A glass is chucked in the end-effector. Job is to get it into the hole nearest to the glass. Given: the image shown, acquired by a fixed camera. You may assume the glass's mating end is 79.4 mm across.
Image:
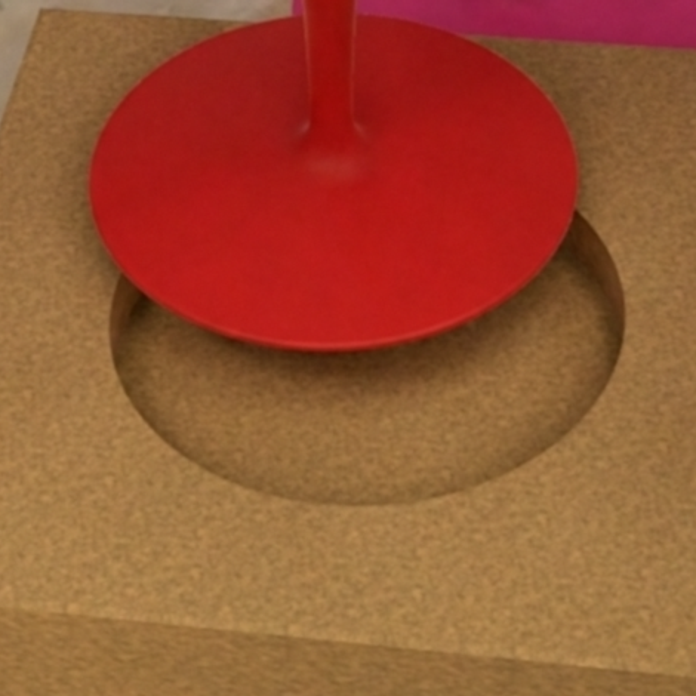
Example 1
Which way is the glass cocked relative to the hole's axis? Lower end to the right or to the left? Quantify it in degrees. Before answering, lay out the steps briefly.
Lower end at (332, 177)
30 mm back along its center line: (329, 34)
If it were straight, that would be at (324, 33)
The difference has a component of 4.6 px to the right
At about 6.46 px/mm, that's 4.6 / 6.46 = 0.7 mm
Its upper end leans asin(0.7 / 30) = 1° that way, so its lower end points to the left
So: Left, 1°
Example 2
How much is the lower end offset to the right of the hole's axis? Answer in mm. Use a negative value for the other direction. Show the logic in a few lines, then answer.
Lower end at (332, 177), hole at (365, 312)
Gap along the axis ≈ 5.3 mm
Pushed straight in, it lands at (333, 201)
Its miss has a component of 26.7 px to the left
Scale that way ≈ 6.2 px/mm
Offset = 26.7 / 6.2 = 4.3 mm
So: -4.3
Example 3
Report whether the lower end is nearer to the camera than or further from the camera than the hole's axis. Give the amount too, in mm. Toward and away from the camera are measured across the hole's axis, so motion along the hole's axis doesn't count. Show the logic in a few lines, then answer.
Lower end at (332, 177), hole at (365, 312)
Gap along the axis ≈ 5.3 mm
Pushed straight in, it lands at (333, 201)
Its miss has a component of 111.6 px further from the camera
Scale that way ≈ 4.3 px/mm
Offset = 111.6 / 4.3 = 26.0 mm
So: Further, 26.0 mm
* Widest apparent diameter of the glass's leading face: 488 px
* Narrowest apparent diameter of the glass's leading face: 332 px
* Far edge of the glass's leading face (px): (325, 19)
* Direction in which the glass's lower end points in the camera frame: [0.05, 0.64, 0.77]
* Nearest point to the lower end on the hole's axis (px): (364, 288)
